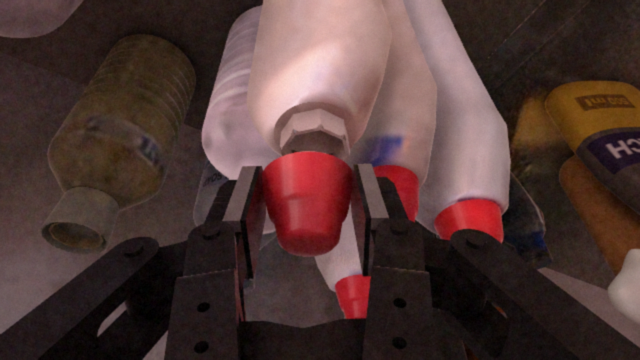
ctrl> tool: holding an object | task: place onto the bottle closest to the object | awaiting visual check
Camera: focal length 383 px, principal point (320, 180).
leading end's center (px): (307, 178)
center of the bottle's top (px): (315, 154)
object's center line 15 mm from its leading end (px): (308, 212)
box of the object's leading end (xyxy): [261, 149, 353, 202]
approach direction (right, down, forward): [-0.02, -0.75, 0.67]
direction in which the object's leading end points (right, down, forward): [-0.03, -0.82, 0.57]
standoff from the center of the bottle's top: 13.4 mm
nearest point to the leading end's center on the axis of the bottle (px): (316, 178)
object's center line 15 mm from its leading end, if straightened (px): (307, 209)
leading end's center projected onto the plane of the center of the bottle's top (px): (307, 154)
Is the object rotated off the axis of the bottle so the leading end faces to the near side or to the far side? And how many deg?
7.2° to the near side
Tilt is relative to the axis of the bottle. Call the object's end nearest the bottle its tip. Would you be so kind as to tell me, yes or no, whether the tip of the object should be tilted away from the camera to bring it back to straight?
Yes
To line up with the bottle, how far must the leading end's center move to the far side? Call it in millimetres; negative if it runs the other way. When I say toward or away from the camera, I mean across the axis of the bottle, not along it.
+0.2
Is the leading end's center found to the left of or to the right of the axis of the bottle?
left
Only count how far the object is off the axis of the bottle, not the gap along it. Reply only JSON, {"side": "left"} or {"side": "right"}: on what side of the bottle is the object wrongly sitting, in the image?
{"side": "left"}
